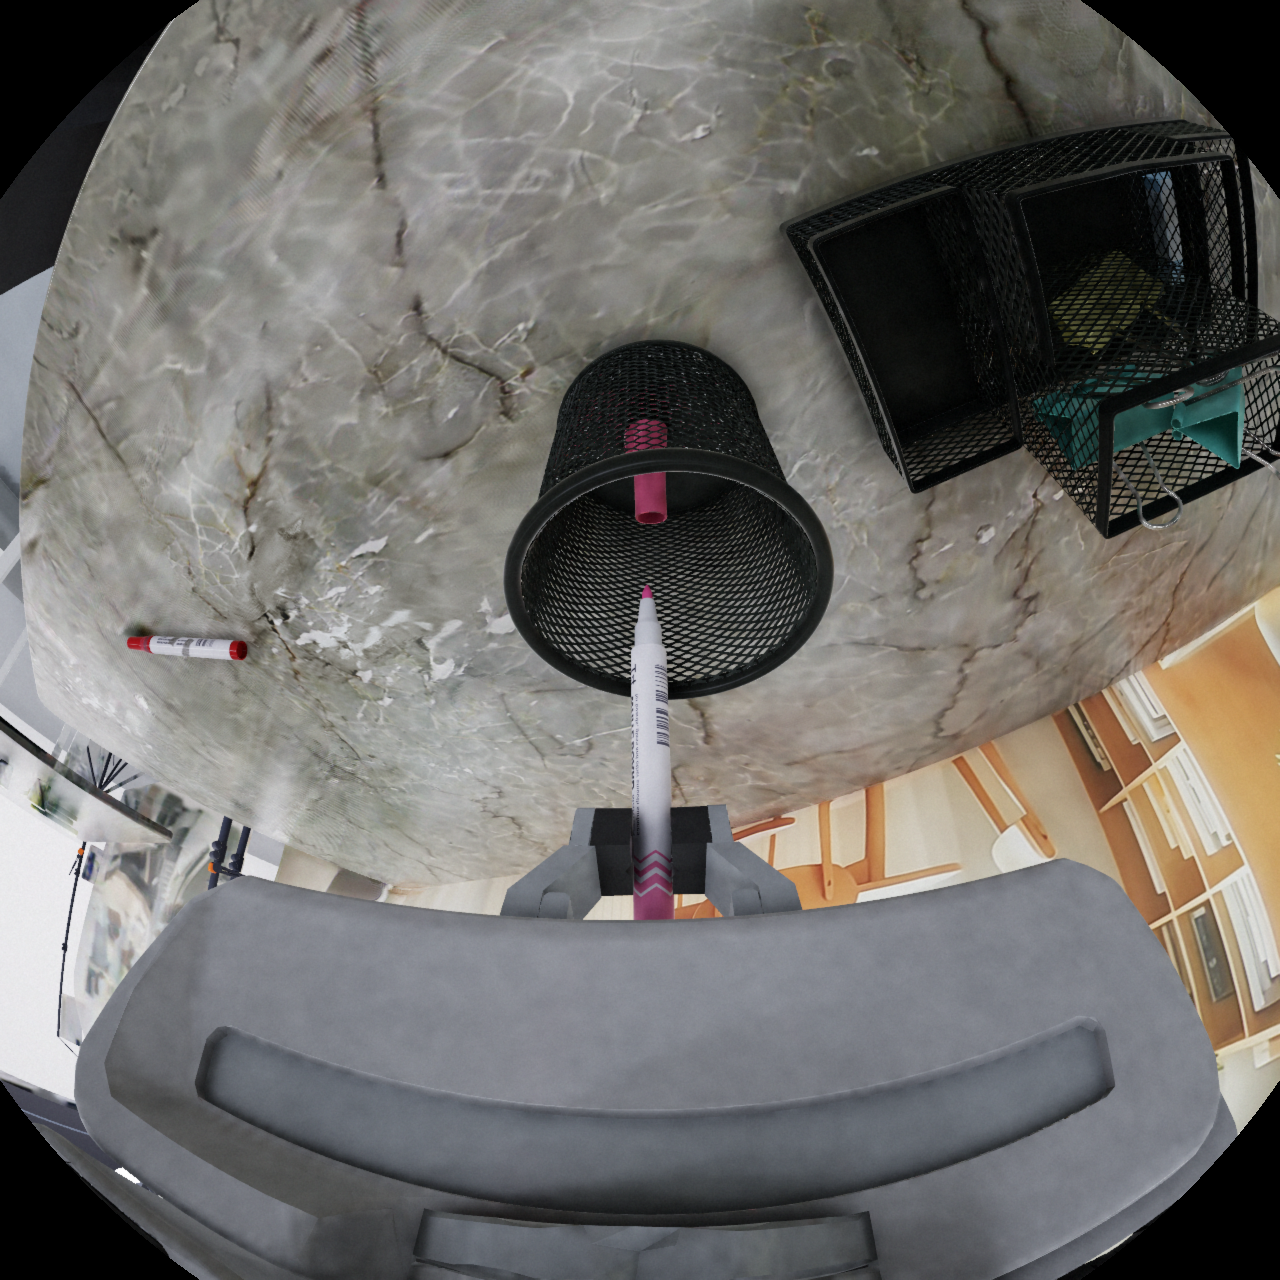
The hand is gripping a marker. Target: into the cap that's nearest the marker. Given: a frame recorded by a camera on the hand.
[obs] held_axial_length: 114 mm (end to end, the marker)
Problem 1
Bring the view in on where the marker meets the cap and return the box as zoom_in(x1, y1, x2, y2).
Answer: zoom_in(500, 420, 750, 670)
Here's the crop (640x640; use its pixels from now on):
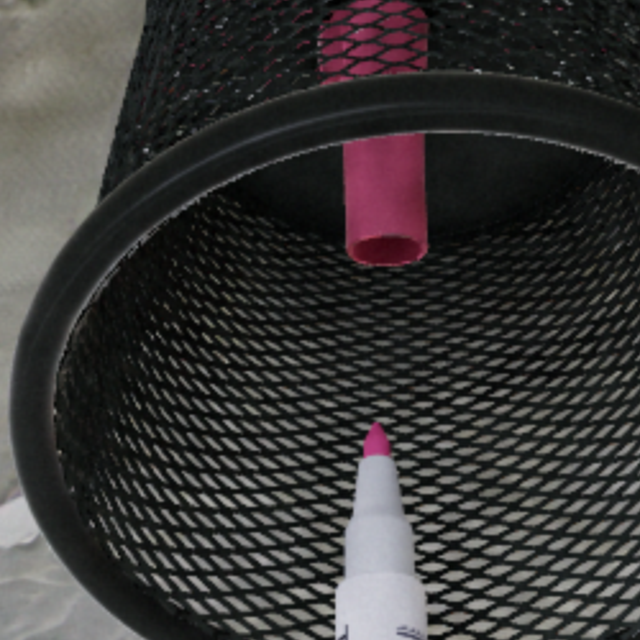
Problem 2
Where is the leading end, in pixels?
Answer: (376, 423)
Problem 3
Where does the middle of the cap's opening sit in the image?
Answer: (387, 250)
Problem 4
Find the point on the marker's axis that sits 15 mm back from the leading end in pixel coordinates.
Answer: (378, 525)
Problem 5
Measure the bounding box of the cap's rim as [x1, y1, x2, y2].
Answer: [352, 235, 422, 264]
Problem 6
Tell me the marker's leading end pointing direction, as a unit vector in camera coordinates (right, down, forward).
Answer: [-0.01, -0.88, 0.47]
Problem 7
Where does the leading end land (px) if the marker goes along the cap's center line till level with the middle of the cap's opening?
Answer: (370, 257)
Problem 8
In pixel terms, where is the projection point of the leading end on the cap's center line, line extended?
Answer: (393, 418)
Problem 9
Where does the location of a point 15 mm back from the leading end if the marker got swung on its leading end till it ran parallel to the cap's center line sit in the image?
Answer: (379, 538)
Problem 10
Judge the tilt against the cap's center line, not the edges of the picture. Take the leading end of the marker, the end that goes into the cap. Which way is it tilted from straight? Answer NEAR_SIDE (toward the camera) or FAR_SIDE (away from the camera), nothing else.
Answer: FAR_SIDE
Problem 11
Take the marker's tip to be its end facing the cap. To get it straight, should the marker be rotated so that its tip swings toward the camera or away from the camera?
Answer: Toward the camera
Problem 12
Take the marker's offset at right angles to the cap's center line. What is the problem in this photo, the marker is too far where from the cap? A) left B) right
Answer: A
